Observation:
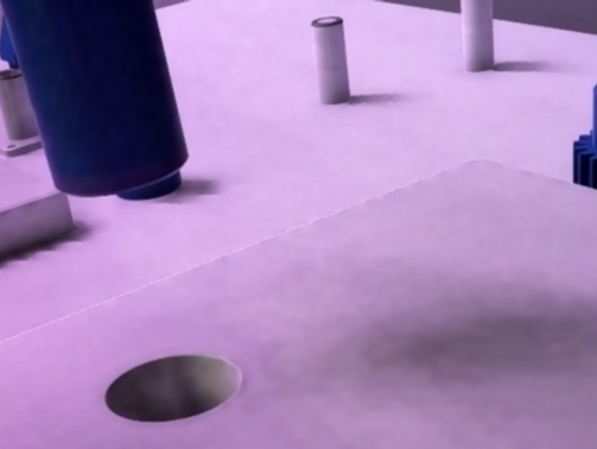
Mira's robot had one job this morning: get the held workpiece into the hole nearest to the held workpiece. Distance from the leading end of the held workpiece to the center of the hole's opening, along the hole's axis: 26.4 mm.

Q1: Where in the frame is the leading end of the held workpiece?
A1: [122, 172]

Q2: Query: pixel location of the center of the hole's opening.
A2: [173, 386]

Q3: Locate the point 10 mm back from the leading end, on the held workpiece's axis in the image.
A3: [100, 86]

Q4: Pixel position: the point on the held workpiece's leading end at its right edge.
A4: [189, 157]

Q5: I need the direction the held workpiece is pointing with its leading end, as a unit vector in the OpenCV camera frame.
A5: [0.17, 0.84, 0.52]

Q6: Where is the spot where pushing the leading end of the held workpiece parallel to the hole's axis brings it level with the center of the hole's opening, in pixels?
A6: [163, 374]

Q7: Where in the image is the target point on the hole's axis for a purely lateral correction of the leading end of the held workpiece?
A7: [132, 181]

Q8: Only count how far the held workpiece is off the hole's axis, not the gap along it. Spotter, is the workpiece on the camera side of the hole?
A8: No

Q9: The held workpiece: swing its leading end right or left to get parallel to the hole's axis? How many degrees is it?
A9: 3 degrees left

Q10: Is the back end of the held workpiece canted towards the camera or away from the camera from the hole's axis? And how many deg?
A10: 1 degree away

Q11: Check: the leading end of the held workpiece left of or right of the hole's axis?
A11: left
